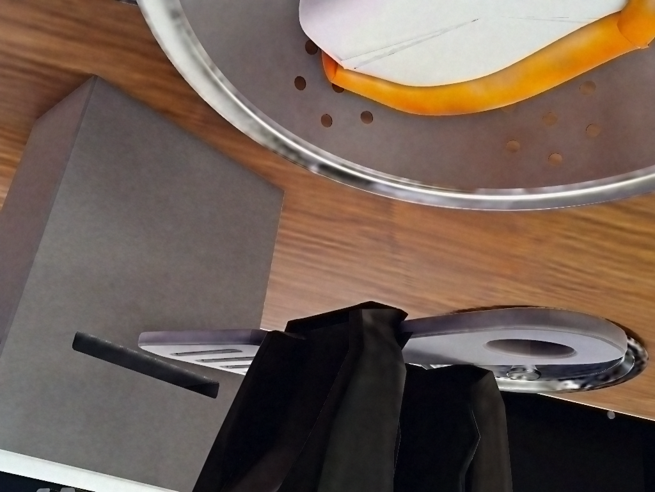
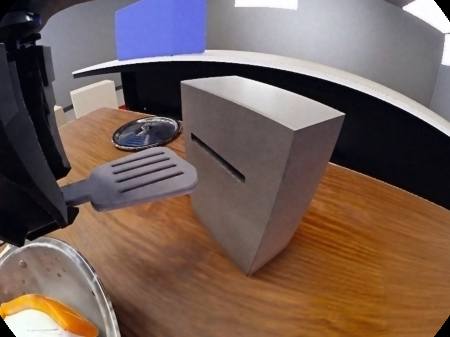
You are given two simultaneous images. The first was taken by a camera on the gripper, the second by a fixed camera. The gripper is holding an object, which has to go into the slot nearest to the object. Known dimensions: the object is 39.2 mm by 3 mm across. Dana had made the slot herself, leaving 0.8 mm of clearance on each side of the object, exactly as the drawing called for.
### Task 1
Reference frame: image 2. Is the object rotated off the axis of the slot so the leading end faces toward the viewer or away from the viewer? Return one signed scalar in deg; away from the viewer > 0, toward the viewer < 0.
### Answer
4

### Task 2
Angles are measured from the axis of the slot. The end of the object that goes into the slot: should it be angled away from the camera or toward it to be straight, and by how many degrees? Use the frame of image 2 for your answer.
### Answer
Toward the camera, 4°

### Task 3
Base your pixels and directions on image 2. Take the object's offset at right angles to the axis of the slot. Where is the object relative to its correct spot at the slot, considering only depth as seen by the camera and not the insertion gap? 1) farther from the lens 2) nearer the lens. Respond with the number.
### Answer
1

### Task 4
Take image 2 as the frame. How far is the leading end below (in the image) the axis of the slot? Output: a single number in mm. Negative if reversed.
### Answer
-1.4

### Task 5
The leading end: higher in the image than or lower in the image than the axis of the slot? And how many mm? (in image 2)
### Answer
Higher, 1.4 mm

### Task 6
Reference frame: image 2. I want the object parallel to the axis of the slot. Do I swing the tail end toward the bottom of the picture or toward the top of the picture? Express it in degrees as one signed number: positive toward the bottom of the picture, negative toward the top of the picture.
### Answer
4

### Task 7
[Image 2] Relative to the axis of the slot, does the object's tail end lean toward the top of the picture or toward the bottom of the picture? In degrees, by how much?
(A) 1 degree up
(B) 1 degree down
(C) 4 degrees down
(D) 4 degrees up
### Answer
D

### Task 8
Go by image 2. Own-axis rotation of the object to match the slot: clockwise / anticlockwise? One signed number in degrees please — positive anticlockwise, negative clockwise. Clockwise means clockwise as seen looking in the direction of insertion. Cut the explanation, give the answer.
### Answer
-6

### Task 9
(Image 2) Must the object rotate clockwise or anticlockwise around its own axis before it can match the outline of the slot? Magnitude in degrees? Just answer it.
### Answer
Clockwise, 6 degrees

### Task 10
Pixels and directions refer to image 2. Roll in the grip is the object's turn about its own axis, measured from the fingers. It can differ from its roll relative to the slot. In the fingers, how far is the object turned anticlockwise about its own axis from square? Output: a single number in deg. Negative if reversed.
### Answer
10
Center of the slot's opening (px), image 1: [151, 366]
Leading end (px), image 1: [198, 358]
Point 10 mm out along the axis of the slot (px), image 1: [175, 361]
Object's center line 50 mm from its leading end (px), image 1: [350, 349]
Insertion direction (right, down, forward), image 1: [-0.71, 0.23, 0.66]
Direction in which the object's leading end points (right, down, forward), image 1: [-0.69, 0.15, 0.71]
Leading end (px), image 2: [185, 161]
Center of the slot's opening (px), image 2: [213, 154]
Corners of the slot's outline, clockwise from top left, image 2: [190, 132], [245, 176], [244, 186], [191, 140]
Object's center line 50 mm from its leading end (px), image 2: [67, 195]
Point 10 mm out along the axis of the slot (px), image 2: [191, 162]
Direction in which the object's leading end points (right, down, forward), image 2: [0.79, -0.26, 0.55]
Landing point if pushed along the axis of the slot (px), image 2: [206, 153]
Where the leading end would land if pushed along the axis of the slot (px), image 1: [172, 364]
